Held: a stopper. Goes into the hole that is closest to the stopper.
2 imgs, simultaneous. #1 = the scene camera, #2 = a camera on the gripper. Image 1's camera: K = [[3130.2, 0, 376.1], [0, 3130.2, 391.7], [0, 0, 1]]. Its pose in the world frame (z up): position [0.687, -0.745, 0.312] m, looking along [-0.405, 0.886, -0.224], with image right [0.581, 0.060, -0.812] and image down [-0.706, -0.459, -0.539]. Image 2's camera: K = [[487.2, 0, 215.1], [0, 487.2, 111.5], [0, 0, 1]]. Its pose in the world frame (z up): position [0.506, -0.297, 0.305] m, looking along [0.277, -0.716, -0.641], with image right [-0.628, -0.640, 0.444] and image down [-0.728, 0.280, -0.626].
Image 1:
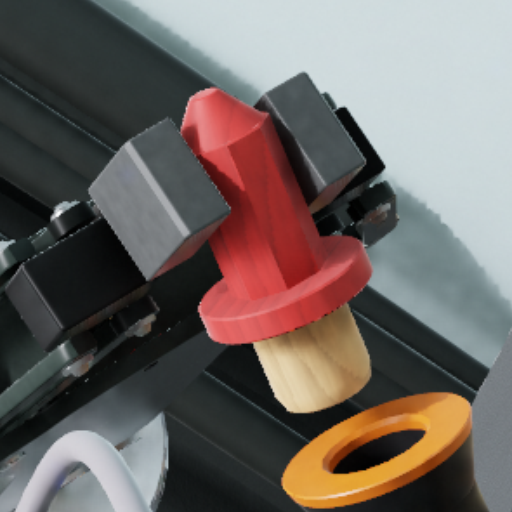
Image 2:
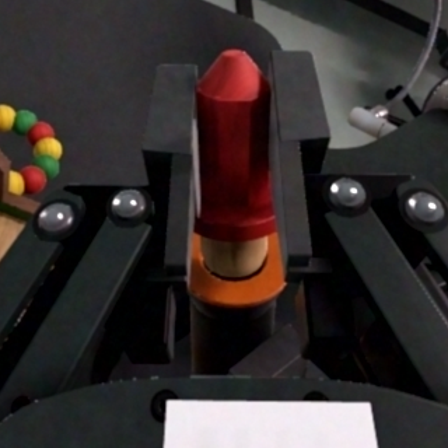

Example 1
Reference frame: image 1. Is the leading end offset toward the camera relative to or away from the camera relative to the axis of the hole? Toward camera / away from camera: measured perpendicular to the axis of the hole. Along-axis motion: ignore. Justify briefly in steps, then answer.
Image 1: leading end at x=328, y=391, hole at x=375, y=443
Image 2: leading end at x=233, y=256, hole at x=233, y=255
Let g be the gap along the axis, d the offset away from image 1's camera, and s the offset to the right in image 1
s ≈ -3.0 mm
In image 1 it looks 9.1 mm out along the axis: 0.94 g + 0.35 d = 9.1
In image 2 it looks -0.1 mm out along the axis: 0.73 g - 0.63 d + 0.26 s = -0.1
Solving: g = 7.0 mm, d = 7.1 mm
Final answer: away
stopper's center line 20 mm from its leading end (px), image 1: x=274, y=263
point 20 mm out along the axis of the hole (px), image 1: x=318, y=315
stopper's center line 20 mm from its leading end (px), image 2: x=233, y=177
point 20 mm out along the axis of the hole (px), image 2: x=234, y=185
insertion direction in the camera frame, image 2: [0.00, 0.89, 0.45]
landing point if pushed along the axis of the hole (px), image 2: x=232, y=281
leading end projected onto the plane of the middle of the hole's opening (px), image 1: x=348, y=435
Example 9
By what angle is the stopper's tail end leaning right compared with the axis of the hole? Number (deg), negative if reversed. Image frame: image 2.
-1
